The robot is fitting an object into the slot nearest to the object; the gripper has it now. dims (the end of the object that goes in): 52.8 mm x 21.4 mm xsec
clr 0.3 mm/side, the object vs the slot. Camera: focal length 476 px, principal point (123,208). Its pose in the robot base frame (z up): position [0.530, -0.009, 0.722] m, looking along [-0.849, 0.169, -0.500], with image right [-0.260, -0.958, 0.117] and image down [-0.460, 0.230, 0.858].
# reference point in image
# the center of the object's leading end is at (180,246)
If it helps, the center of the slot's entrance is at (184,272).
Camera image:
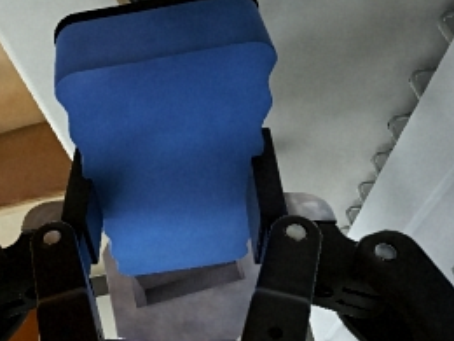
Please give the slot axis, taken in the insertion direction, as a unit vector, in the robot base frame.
[-1.00, 0.00, 0.00]

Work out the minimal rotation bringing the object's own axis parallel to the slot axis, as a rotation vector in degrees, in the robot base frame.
[0, -4, 7]

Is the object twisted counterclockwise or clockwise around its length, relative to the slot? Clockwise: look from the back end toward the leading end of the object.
Clockwise

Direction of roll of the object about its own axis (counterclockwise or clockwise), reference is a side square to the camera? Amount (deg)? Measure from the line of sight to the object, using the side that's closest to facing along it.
Counterclockwise, 4 degrees

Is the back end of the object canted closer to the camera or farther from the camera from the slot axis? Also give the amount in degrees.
Farther, 3 degrees

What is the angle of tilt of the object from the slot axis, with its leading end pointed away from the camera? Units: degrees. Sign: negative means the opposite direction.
-3

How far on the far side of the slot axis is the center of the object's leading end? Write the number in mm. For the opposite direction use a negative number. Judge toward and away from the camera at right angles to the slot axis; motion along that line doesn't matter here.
-2.5

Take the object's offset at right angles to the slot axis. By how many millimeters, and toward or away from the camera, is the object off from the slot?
2.5 mm toward the camera.

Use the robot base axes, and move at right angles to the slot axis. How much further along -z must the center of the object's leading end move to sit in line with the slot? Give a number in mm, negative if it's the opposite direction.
2.0

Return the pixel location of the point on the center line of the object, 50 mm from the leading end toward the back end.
(172,173)

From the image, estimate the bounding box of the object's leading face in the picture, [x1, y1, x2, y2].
[123, 216, 241, 277]

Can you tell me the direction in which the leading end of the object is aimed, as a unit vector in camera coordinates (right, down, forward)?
[0.15, 0.55, 0.82]

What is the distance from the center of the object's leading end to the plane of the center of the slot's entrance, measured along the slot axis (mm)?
34.8 mm

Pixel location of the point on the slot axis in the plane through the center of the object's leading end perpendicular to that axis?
(172,243)

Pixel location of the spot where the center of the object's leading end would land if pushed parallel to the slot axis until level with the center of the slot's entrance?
(191,275)
